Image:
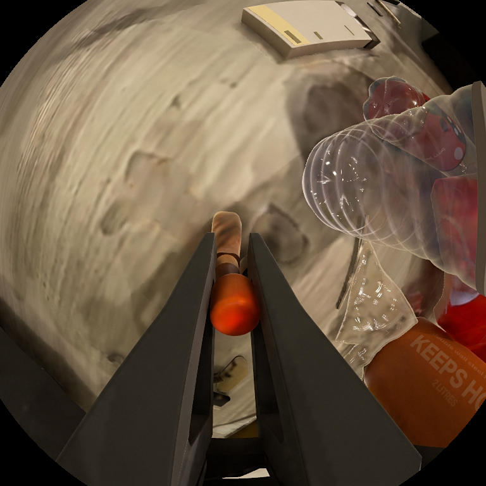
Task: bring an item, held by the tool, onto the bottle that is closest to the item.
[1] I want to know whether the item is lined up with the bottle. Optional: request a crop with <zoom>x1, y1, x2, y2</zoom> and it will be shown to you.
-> <zoom>200, 240, 300, 340</zoom>
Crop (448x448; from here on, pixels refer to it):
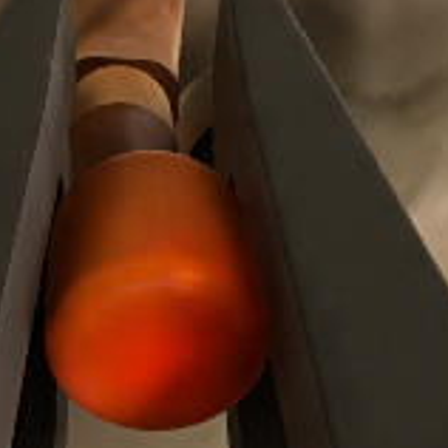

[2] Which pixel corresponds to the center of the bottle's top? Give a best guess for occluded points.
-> [119, 158]

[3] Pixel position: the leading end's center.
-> [149, 230]

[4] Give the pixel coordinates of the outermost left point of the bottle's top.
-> [59, 163]

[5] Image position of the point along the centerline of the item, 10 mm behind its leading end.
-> [156, 321]

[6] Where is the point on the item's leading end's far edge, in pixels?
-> [156, 309]

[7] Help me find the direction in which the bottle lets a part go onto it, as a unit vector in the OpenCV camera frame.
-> [-0.10, -0.24, 0.97]

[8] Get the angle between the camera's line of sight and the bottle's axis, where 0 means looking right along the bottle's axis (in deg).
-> 23.3

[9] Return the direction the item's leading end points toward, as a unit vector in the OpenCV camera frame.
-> [-0.08, -0.28, 0.96]

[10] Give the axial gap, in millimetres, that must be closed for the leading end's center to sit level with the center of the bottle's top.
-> 12.4 mm

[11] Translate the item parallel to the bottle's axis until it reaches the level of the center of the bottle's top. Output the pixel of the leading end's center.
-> [140, 156]

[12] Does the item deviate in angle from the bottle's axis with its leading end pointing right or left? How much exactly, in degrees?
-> 1.3° right

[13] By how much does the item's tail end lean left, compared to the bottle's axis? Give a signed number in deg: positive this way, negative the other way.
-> 1.3

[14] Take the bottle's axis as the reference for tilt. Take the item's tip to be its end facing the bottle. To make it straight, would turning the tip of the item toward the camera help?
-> No
